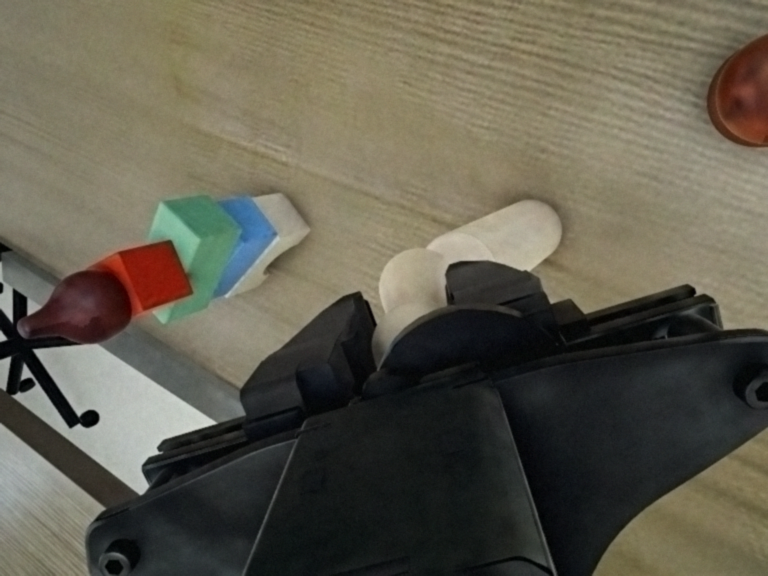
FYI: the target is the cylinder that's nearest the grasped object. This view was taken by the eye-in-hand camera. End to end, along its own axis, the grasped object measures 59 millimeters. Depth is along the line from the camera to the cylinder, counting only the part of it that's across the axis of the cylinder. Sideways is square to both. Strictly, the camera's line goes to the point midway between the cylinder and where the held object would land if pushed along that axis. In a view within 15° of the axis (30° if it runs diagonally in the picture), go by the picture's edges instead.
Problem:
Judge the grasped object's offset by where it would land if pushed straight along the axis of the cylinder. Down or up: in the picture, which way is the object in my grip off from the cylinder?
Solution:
up
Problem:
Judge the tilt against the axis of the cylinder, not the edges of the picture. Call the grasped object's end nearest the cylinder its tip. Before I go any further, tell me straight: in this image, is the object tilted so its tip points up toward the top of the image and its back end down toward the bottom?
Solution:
Yes
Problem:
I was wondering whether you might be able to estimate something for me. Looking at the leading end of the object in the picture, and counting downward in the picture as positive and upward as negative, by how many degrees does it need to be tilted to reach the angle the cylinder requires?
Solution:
+13.8°
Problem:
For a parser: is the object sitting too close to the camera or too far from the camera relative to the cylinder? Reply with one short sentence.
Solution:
It is too close to the camera.
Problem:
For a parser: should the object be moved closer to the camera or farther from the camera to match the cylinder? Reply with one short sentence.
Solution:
It should be moved farther from the camera.
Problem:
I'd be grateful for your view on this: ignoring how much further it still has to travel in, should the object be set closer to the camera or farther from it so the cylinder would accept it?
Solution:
farther
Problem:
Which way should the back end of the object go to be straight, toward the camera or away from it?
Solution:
Away from the camera, by 22.7°.
